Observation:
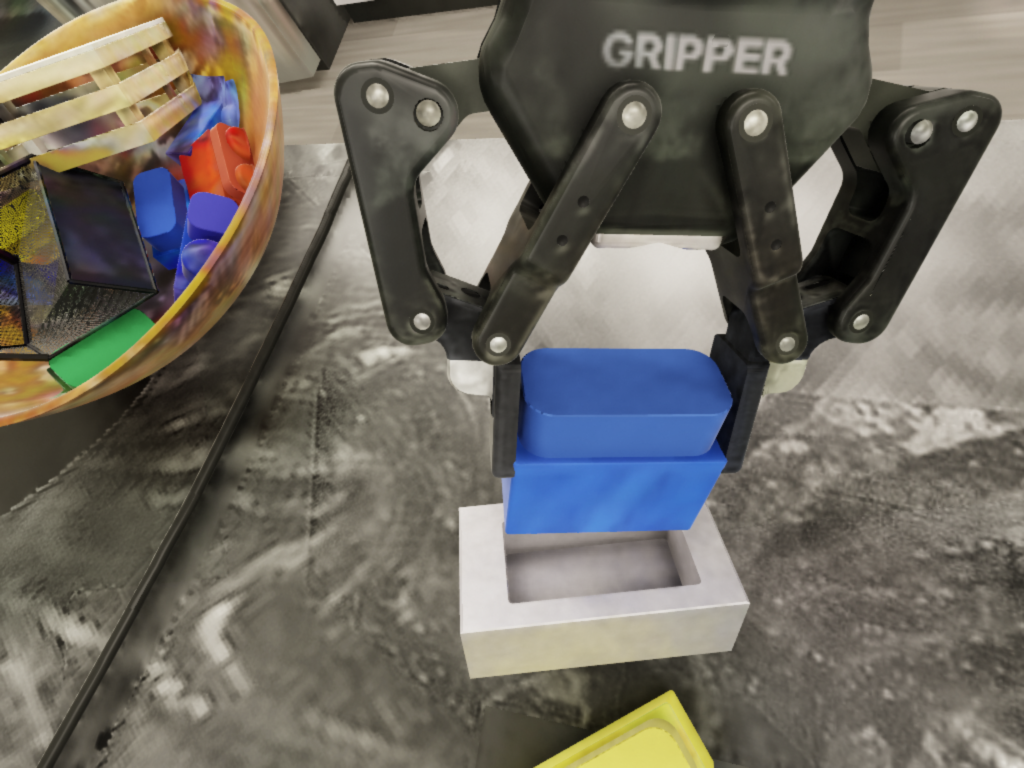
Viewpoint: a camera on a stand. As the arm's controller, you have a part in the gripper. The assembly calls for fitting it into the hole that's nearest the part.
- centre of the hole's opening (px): (596, 550)
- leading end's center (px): (592, 492)
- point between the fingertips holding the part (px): (608, 470)
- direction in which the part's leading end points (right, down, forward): [-0.07, 0.70, 0.71]
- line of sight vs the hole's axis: 35°
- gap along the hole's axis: 19 mm
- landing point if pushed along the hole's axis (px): (590, 525)
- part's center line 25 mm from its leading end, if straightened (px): (594, 442)
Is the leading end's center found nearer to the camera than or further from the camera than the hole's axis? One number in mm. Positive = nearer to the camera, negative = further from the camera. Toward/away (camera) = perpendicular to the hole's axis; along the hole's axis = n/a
-11
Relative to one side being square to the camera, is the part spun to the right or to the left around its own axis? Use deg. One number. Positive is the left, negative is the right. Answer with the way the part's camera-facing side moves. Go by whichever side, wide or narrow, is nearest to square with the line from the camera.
-23
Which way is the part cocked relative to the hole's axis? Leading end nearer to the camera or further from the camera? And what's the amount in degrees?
further, 5°
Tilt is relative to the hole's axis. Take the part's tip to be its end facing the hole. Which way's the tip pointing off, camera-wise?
Away from the camera.
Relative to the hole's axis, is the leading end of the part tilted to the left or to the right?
left
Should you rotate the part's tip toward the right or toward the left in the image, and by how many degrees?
Toward the right, 8°
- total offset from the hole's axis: 11 mm
